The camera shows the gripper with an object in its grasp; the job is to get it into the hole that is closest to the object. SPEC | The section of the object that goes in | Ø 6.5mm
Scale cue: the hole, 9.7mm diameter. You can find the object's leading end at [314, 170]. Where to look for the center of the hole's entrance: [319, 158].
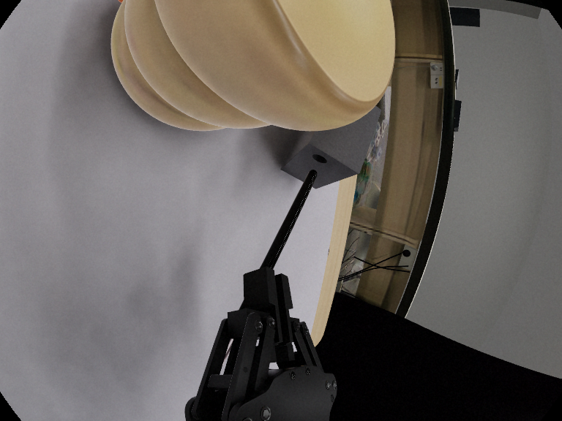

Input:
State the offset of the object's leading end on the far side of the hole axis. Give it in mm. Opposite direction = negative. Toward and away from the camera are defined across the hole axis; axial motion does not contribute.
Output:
6.3
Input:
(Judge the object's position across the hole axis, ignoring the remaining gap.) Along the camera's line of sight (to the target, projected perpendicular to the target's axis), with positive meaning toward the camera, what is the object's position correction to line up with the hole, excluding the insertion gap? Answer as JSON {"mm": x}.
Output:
{"mm": 6.3}
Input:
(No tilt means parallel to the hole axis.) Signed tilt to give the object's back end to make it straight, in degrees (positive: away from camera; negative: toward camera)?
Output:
+8°
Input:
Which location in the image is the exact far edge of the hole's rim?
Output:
[318, 161]
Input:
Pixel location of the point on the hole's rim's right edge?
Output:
[326, 162]
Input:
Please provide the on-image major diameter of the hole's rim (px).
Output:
16 px
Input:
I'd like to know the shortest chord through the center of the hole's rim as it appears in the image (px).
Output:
6 px
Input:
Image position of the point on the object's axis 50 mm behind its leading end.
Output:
[279, 242]
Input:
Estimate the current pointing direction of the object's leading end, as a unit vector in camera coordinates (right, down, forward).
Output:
[0.43, -0.86, 0.27]
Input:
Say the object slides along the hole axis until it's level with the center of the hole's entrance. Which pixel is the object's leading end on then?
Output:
[318, 162]
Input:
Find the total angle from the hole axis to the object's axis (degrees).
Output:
8°
